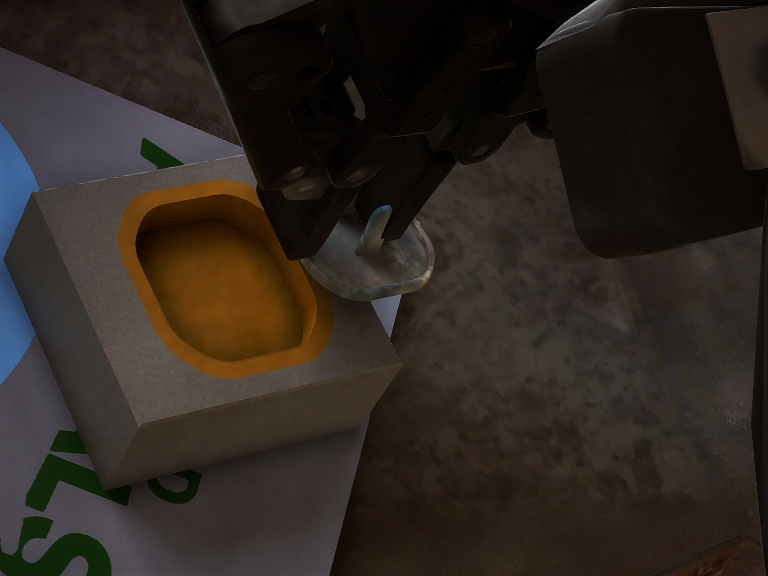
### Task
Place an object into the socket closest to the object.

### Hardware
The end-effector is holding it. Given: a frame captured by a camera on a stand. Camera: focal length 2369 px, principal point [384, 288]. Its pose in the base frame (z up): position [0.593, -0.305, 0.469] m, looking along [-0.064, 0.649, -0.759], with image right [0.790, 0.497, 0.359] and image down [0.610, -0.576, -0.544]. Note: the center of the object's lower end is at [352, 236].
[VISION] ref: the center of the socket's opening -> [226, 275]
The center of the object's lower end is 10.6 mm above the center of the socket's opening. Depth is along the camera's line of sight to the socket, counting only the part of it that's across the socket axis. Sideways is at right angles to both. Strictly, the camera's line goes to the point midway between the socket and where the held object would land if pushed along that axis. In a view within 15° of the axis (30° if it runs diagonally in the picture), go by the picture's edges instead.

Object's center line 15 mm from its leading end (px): [371, 193]
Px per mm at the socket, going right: 4.3
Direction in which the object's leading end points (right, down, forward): [-0.31, 0.66, 0.69]
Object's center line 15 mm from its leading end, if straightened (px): [374, 200]
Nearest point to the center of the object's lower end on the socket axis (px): [240, 250]
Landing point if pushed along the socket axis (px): [336, 261]

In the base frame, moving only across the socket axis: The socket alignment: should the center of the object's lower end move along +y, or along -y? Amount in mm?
-y, 24.3 mm

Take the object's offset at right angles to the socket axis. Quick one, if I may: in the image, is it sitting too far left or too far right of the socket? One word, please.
right

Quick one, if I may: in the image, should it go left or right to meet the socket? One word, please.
left

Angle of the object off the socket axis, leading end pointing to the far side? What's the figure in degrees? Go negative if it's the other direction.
-6

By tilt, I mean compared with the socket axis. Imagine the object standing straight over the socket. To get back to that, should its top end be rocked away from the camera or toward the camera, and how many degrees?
Toward the camera, 6 degrees.

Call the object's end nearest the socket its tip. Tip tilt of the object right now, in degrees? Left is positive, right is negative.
-6°

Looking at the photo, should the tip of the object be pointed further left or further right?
It should be pointed further left.

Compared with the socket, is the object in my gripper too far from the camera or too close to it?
It's too far from the camera.

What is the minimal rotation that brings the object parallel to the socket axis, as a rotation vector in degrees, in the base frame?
[5, 6, 0]

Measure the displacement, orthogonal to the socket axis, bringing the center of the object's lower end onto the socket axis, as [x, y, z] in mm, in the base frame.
[-17.1, -24.3, 0.0]
